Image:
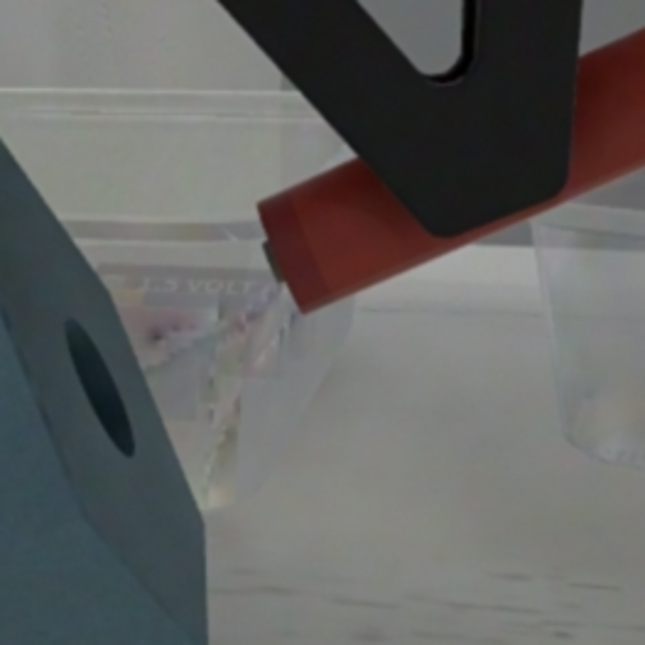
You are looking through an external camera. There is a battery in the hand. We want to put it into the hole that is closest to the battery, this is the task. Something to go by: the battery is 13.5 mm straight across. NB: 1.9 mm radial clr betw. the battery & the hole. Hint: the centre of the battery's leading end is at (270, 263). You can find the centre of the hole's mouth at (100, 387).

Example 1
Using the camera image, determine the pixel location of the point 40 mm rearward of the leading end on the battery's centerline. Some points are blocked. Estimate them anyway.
(621, 108)
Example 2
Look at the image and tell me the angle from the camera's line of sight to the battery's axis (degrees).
85°
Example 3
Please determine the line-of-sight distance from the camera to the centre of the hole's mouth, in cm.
20.7 cm
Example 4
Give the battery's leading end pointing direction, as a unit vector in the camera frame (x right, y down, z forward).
[-0.90, 0.37, 0.24]
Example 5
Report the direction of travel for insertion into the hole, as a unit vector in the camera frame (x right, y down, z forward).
[-0.89, 0.38, 0.25]
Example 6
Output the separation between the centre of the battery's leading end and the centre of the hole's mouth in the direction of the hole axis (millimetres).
22.8 mm
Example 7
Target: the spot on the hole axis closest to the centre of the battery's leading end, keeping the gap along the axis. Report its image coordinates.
(285, 301)
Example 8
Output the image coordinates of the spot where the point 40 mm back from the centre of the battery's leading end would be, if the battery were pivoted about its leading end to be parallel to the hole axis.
(619, 100)
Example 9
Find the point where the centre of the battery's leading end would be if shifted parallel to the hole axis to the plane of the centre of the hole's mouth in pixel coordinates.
(87, 349)
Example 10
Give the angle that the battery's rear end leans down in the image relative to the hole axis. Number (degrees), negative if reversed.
+1
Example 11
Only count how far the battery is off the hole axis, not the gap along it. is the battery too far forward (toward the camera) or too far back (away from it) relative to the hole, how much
too far back, 2.1 mm
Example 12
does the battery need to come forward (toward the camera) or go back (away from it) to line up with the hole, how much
forward, 2.1 mm
